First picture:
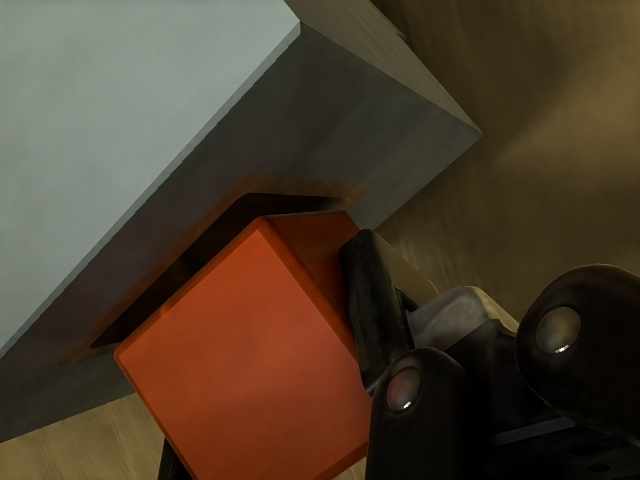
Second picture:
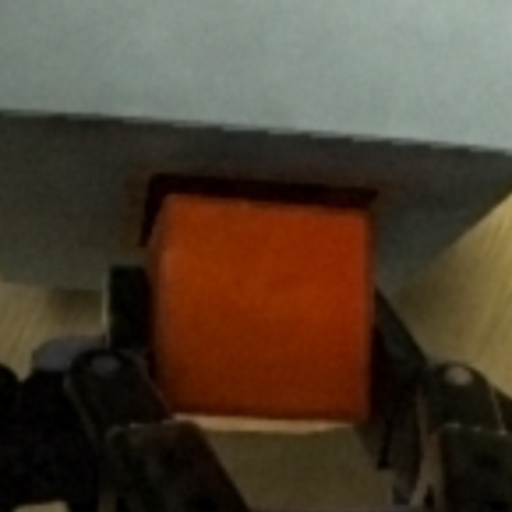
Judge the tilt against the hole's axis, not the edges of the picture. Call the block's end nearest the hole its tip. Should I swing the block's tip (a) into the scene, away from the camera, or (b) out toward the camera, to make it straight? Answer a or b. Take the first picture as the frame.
a
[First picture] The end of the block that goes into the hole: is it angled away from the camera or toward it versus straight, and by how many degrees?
Toward the camera, 4°
